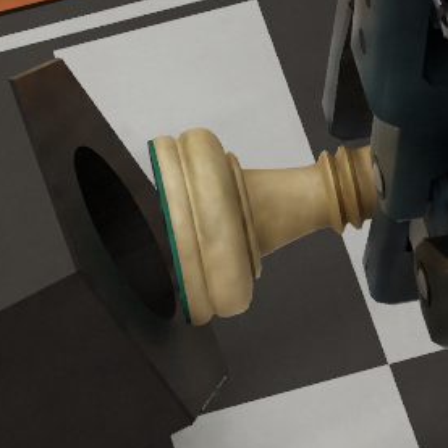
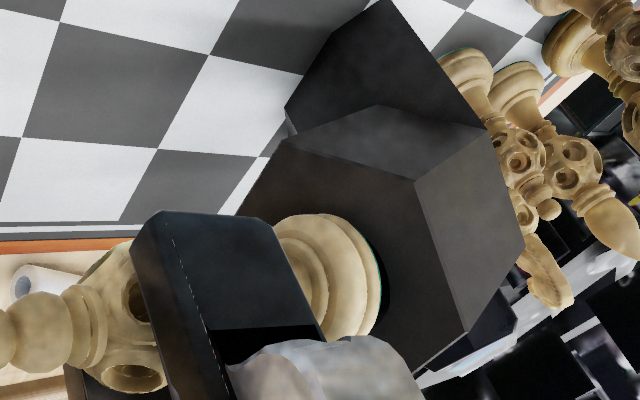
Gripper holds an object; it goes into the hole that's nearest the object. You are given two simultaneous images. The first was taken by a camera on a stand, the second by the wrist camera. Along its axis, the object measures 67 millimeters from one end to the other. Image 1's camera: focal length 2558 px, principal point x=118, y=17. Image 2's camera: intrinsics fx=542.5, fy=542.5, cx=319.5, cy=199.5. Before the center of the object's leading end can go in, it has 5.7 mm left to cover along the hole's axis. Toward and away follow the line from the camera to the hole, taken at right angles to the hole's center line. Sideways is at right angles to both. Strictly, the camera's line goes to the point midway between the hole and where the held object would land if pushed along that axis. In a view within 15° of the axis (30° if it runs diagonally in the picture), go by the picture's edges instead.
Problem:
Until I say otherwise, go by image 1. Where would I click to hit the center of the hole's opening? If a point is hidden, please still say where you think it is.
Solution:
x=125, y=231

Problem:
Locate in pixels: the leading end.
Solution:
x=165, y=234

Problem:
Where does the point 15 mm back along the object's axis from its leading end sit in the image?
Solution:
x=267, y=210

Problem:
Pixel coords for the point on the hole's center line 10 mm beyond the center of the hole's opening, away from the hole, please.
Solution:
x=185, y=200

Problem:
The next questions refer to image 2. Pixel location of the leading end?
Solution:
x=329, y=280

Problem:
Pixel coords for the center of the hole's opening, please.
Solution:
x=330, y=275

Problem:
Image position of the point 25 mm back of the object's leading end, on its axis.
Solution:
x=234, y=296

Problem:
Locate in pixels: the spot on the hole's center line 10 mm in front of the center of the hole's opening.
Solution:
x=304, y=295

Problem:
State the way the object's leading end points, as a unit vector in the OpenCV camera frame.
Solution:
[0.67, 0.00, 0.74]

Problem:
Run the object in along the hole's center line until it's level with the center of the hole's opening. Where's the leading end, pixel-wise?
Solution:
x=343, y=269

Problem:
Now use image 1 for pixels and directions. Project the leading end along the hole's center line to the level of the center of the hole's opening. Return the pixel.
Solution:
x=130, y=251

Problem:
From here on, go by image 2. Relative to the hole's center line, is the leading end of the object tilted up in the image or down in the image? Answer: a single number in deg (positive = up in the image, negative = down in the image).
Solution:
-19

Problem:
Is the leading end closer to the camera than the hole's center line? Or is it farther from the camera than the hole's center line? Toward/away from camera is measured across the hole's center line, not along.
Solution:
closer

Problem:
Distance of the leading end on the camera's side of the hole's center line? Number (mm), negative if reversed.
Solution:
4.1

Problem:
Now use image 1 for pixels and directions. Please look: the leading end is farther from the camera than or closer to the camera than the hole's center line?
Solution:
closer

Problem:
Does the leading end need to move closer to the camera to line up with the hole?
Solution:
no
